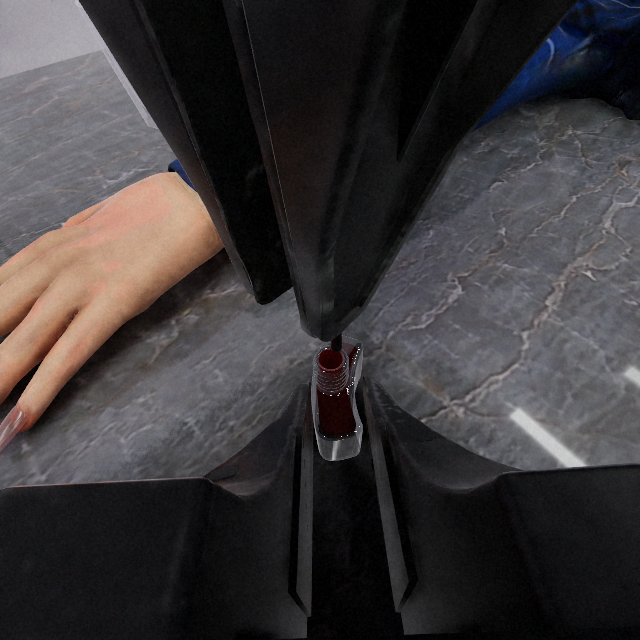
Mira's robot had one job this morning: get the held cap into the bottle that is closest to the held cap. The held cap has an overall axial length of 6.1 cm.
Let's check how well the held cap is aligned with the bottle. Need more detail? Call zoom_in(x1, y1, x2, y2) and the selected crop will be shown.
zoom_in(290, 310, 390, 410)
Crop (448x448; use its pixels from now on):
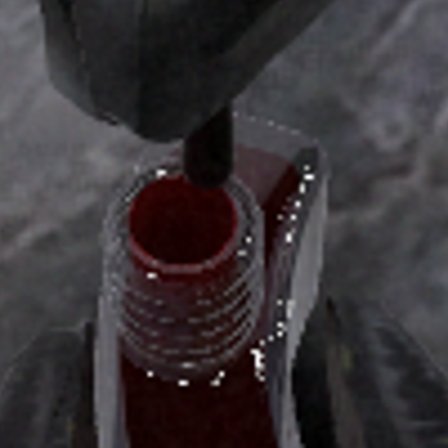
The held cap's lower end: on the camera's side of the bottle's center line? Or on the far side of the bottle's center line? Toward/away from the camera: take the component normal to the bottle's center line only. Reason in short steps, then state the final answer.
Lower end at (207, 173), bottle at (182, 219)
Gap along the axis ≈ 1.9 mm
Pushed straight in, it lands at (208, 187)
Its miss has a component of 29.2 px away from the camera
Scale that way ≈ 11.87 px/mm
Offset = 29.2 / 11.87 = 2.5 mm
Final answer: far side
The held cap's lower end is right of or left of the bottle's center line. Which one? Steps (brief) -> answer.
Lower end at (207, 173), bottle at (182, 219)
Gap along the axis ≈ 1.9 mm
Pushed straight in, it lands at (208, 187)
Its miss has a component of 29.0 px right
Scale that way ≈ 13.86 px/mm
Offset = 29.0 / 13.86 = 2.1 mm
Final answer: right
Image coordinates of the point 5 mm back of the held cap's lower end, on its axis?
(208, 132)
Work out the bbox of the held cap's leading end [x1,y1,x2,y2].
[180, 151, 233, 195]
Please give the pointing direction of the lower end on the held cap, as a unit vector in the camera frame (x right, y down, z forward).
[0.01, 0.63, 0.78]
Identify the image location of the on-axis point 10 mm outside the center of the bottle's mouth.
(173, 142)
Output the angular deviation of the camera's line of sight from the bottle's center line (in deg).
31°
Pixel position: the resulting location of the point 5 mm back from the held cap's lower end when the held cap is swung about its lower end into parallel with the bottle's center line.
(203, 134)
